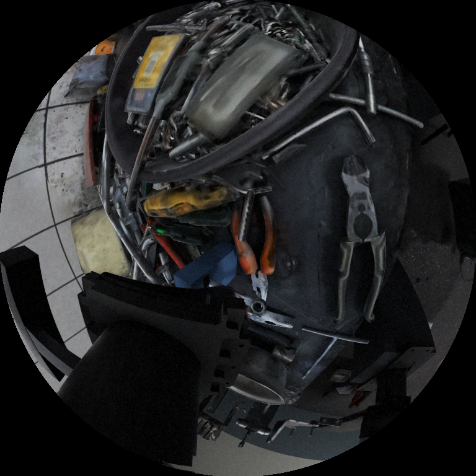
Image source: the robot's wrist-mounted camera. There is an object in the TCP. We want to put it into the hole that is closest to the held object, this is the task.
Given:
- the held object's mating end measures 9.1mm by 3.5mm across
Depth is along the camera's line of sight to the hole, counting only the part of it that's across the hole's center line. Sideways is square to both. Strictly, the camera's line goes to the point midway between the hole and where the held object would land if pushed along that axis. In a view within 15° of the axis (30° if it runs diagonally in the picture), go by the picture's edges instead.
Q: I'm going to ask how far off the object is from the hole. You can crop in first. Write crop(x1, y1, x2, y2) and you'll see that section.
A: crop(170, 230, 270, 330)
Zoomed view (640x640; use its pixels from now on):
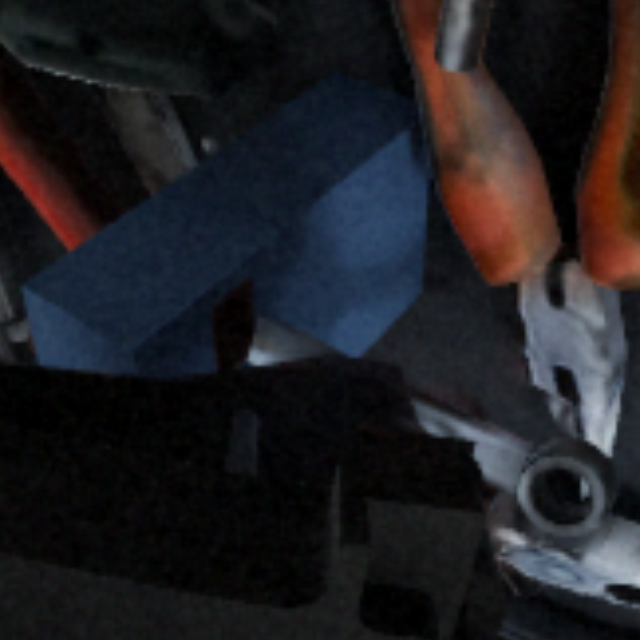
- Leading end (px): (258, 337)
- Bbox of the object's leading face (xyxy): [247, 312, 269, 362]
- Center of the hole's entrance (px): (234, 330)

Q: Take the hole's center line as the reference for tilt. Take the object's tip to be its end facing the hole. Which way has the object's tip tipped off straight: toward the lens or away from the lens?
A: Toward the lens, by 5°.

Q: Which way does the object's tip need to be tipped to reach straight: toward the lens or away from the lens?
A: Away from the lens, by 5°.
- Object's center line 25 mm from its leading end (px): (383, 401)

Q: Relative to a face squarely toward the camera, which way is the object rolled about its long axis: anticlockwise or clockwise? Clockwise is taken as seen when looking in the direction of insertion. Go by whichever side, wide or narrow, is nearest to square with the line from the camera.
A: Anticlockwise
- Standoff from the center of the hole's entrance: 2 mm
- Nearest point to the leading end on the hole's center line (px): (244, 335)

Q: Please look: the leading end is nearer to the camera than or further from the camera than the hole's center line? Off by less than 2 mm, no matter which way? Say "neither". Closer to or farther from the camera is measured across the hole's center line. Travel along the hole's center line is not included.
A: Further

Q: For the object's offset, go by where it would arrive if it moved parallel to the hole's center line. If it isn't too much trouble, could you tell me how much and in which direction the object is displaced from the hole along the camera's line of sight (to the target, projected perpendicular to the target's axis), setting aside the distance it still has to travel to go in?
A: 5 mm away from the camera

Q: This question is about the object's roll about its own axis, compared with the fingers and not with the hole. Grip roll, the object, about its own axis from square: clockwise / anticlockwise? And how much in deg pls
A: Unclear from this view: probably between 30 degrees clockwise and 5 degrees anticlockwise. I'd look again from closer, or from another side.
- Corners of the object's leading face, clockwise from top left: (258, 317), (269, 312), (257, 356), (247, 362)
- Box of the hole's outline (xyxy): [214, 282, 253, 377]

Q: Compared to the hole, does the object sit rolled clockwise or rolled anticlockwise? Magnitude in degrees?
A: Unclear from this view: probably between 50 degrees clockwise and 14 degrees clockwise. I'd look again from closer, or from another side.
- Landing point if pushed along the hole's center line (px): (248, 332)
